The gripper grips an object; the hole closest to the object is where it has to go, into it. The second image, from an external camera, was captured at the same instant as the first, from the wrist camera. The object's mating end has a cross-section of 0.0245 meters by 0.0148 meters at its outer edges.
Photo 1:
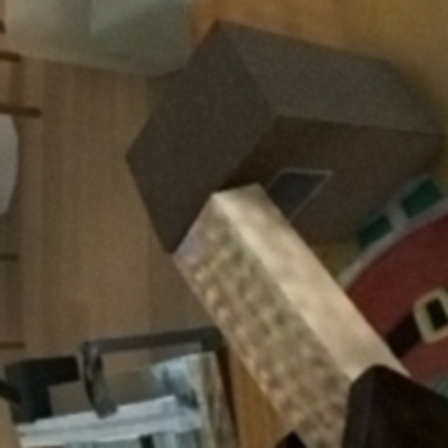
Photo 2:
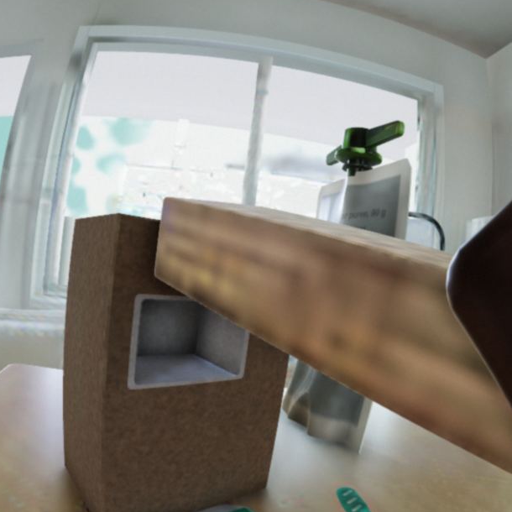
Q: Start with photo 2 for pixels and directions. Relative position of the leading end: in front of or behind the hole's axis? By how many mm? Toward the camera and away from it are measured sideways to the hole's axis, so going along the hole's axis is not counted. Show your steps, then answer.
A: Photo 2: leading end at [211, 238], hole at [195, 341]
Photo 1: leading end at [213, 221], hole at [276, 207]
Let g be the gap along the axis, d the offset away from photo 2's camera, and s the offset downward in photo 2
s ≈ -21.1 mm
In photo 2 it looks -5.5 mm out along the axis: 0.59 g + 0.79 d + 0.18 s = -5.5
In photo 1 it looks -4.1 mm out along the axis: 0.9 g - 0.22 d + 0.38 s = -4.1
Solving: g = 3.2 mm, d = -4.6 mm
Final answer: in front, 4.6 mm

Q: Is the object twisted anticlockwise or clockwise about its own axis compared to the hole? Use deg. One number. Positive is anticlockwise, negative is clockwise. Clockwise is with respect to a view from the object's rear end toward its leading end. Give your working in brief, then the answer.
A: Across its leading end, its midline runs from [206, 274] to [217, 201]
Matched to the hole, that would run from [203, 274] to [220, 201]
So it's rolled about 6° anticlockwise
Final answer: +6

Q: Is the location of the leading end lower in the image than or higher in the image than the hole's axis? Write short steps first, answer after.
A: Leading end at [211, 238], hole at [195, 341]
Gap along the axis ≈ 3.3 mm
Pushed straight in, it lands at [202, 237]
Its miss has a component of 103.0 px toward the top of the picture
Scale that way ≈ 4.89 px/mm
Offset = 103.0 / 4.89 = 21.1 mm
Final answer: higher

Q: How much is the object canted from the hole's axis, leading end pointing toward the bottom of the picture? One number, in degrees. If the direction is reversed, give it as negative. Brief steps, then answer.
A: Leading end at [211, 238]
30 mm back along its center line: [336, 282]
If it were straight, that would be at [337, 245]
The difference has a component of 34.6 px toward the bottom of the picture
At about 7.12 px/mm, that's 34.6 / 7.12 = 4.9 mm
Its rear end leans asin(4.9 / 30) = 9° that way, so its leading end points toward the top of the picture
Final answer: -9

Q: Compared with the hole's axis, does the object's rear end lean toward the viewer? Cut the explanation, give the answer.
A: no

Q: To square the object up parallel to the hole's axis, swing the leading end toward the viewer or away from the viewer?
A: away
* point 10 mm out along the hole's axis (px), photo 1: [293, 238]
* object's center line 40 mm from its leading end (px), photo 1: [314, 358]
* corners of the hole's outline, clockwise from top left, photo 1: [282, 171], [329, 174], [271, 237], [223, 238]
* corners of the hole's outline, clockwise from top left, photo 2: [141, 298], [249, 303], [239, 375], [133, 385]
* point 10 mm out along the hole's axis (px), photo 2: [224, 354]
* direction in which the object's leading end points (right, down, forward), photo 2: [-0.63, -0.30, 0.72]
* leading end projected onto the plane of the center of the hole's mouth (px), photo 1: [208, 210]

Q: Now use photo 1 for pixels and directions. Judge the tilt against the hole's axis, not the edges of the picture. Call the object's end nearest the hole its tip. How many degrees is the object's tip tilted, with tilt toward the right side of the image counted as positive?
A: -9°

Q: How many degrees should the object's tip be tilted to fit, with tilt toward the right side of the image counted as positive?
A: 9°
